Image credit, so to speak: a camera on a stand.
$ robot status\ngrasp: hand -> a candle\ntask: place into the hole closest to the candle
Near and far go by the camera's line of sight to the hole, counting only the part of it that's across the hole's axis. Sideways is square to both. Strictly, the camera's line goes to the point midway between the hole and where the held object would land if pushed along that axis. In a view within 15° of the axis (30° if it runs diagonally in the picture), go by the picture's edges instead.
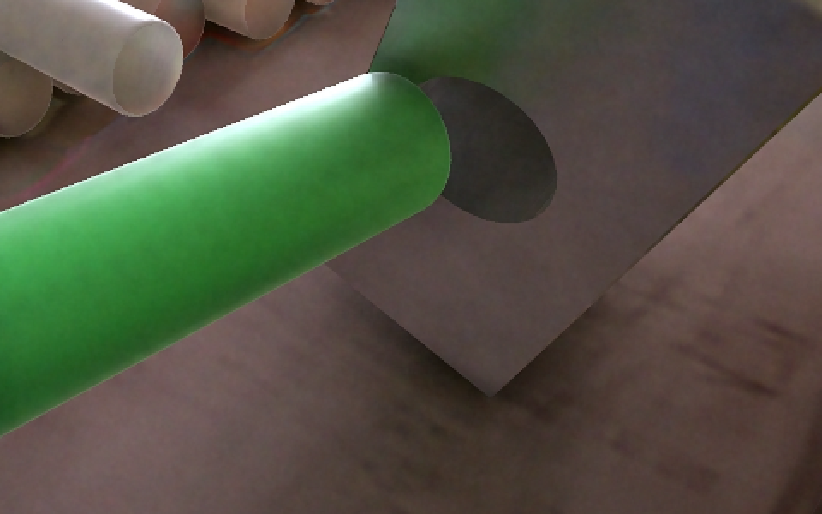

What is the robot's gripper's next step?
Tilt the candle's back end 14 degrees right and 10 degrees farther from the camera, pivoting on its leading end. Shift the candle 10.1 mm right and 7.2 mm closer to the camera. Then slide it straight in.
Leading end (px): (394,141)
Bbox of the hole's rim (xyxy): [400, 77, 556, 223]
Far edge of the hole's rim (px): (436,190)
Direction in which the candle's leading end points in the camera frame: [0.71, -0.35, 0.61]
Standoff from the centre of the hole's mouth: 3.2 mm
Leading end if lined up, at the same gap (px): (464,165)
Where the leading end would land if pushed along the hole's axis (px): (406,130)
